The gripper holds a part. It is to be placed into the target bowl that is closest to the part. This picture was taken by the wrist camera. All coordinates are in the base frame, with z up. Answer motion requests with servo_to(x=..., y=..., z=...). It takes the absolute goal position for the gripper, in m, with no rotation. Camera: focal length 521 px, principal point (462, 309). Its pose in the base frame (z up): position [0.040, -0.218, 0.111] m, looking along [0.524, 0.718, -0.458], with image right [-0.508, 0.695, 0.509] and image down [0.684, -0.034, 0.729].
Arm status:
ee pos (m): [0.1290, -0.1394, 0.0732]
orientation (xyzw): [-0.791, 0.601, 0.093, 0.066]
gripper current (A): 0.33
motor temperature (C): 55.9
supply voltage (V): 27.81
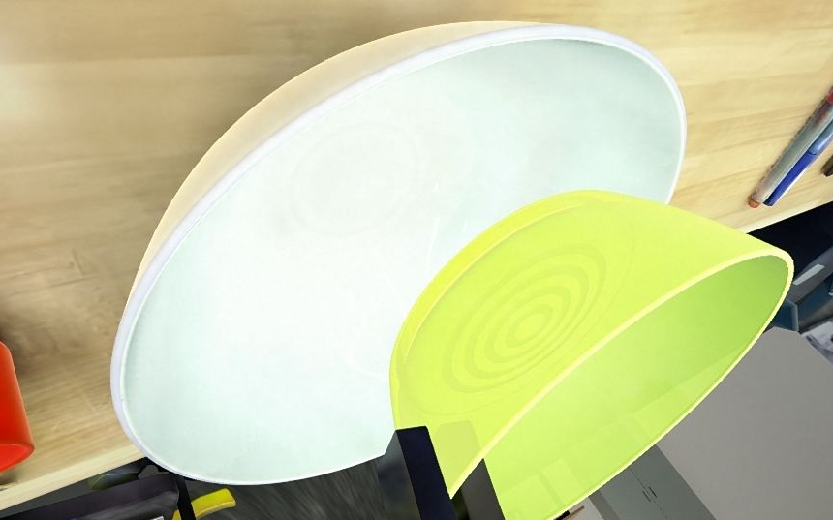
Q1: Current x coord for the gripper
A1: 0.1290 m
